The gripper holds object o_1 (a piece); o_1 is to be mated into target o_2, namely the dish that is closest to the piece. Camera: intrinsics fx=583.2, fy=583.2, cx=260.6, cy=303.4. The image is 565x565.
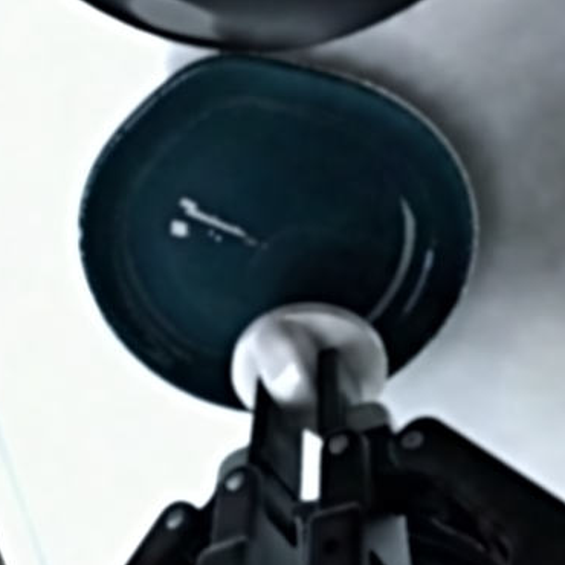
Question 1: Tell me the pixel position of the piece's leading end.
(309, 365)
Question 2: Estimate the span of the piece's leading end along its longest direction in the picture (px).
150 px
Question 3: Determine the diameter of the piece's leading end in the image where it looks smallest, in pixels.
115 px
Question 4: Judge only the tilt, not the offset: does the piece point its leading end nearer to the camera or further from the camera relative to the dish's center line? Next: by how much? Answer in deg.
nearer, 4°
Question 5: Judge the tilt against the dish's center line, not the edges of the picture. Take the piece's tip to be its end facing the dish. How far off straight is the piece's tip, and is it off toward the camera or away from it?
4°, toward the camera
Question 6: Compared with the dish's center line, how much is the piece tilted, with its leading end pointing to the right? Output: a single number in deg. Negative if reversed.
0
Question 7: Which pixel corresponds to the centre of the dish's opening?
(272, 265)
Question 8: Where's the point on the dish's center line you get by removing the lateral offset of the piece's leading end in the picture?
(270, 280)
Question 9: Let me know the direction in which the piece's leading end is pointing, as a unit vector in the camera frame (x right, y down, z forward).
[0.05, -0.56, 0.83]
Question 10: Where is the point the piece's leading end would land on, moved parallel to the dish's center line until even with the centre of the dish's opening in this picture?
(308, 348)
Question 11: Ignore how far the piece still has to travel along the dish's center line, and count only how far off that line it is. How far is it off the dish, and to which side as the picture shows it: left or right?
12.9 mm to the right
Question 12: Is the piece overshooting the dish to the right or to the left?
right
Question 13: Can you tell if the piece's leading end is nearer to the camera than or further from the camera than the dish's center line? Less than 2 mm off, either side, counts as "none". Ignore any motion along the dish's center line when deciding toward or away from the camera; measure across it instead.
further
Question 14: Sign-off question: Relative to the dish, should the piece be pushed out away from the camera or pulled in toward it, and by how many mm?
In toward the camera, 32.1 mm
